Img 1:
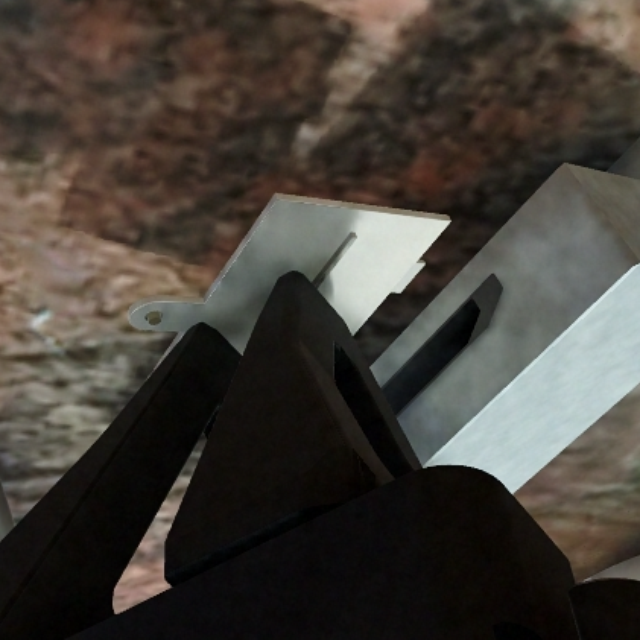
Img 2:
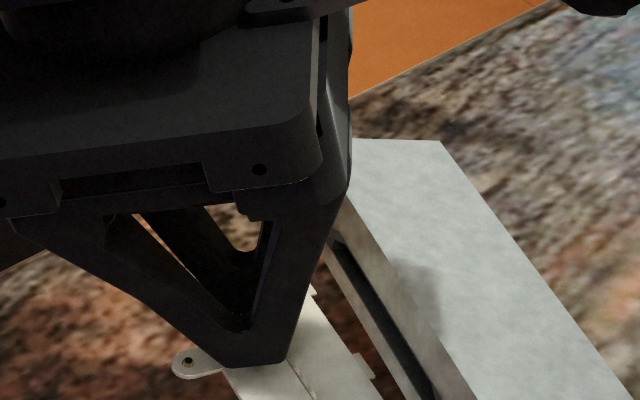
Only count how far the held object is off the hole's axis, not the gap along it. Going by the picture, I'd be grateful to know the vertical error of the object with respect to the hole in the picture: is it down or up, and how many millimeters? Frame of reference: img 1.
Up, 15.9 mm
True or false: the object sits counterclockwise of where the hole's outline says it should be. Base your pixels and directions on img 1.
False.
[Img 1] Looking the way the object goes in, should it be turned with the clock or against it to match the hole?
Against it
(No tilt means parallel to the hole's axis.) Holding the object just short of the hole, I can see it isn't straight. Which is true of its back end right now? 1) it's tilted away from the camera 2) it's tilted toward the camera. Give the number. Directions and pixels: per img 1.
1
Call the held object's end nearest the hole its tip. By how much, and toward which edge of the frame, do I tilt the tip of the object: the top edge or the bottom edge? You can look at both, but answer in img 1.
1.7° toward the top edge
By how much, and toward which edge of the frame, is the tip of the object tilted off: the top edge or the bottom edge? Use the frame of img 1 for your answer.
1.7° toward the bottom edge
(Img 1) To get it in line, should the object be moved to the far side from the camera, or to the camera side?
To the far side from the camera, 2.6 mm.
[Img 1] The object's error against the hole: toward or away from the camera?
Toward
